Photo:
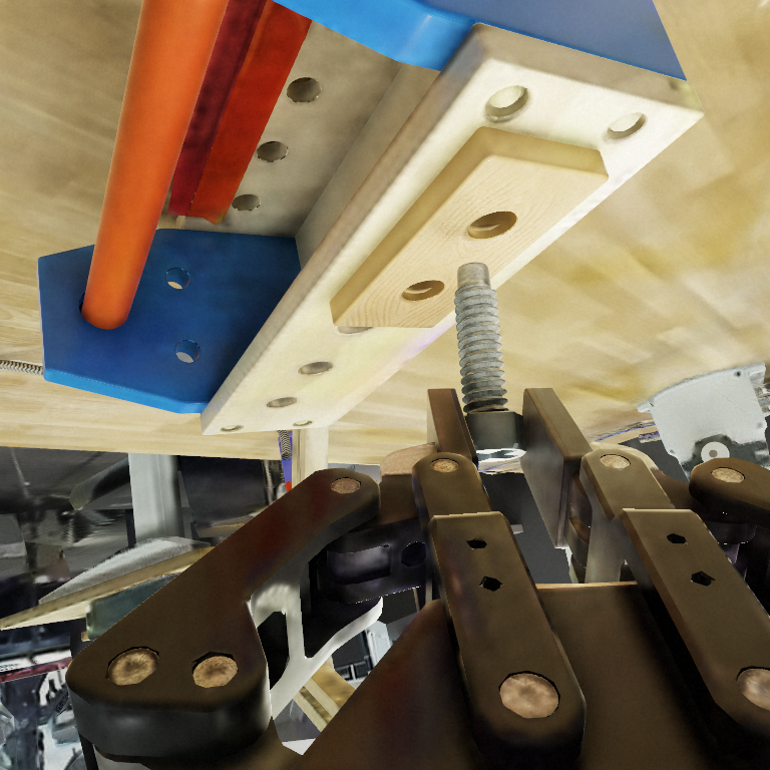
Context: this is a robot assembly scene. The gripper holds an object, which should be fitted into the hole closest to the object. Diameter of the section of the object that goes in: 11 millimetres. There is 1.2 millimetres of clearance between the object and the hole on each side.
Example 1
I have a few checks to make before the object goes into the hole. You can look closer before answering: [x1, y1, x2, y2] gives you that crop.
[300, 140, 580, 420]
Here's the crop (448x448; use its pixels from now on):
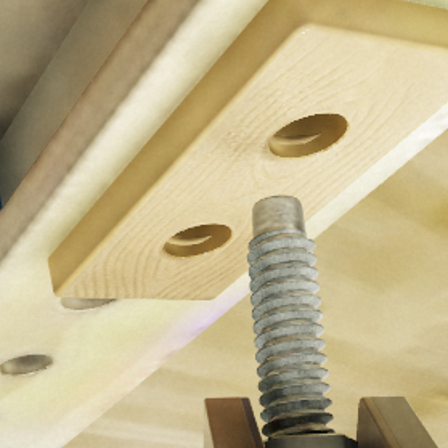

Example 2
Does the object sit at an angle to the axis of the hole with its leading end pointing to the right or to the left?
Right

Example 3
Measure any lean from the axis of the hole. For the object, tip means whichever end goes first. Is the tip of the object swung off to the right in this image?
Yes.

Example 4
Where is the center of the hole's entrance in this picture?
(308, 137)

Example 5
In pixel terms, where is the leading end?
(276, 204)

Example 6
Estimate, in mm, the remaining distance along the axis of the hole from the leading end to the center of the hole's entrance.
9.6 mm
